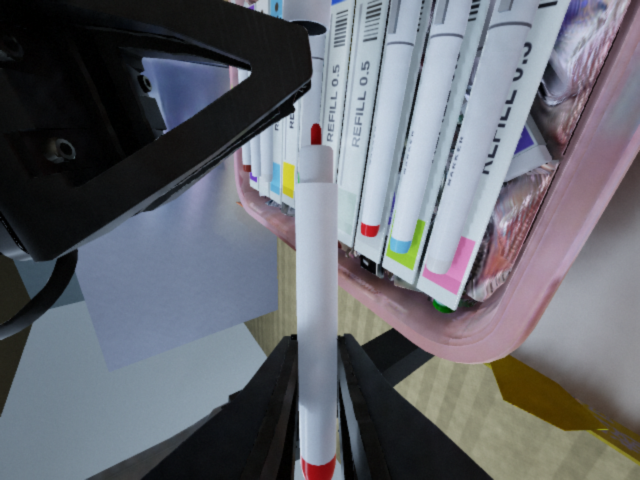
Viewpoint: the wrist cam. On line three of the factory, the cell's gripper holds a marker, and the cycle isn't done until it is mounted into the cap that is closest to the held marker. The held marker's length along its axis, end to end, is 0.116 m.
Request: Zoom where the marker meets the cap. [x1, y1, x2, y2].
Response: [190, 0, 510, 320]
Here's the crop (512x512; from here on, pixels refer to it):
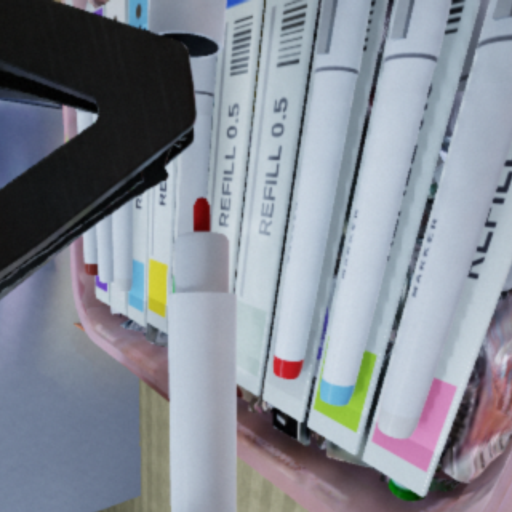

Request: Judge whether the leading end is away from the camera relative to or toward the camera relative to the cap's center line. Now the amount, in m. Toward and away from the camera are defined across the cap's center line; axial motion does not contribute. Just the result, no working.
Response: 0.004 m toward

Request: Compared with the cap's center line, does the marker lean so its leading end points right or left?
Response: Left

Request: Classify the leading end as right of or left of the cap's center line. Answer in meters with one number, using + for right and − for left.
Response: 0.004

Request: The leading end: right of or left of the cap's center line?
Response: Right

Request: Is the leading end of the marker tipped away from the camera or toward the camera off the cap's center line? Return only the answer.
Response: Away

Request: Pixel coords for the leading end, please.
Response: (201, 197)

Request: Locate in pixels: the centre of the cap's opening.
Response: (185, 45)

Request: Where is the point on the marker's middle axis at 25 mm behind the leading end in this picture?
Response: (202, 332)

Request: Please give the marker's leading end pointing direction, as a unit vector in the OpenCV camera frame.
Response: [0.00, -0.99, -0.12]

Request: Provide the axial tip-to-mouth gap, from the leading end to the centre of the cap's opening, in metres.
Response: 0.024

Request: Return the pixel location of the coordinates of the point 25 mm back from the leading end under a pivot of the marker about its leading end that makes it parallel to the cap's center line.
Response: (195, 327)

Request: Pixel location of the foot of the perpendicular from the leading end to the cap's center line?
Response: (180, 196)

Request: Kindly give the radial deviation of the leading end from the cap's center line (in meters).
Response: 0.005
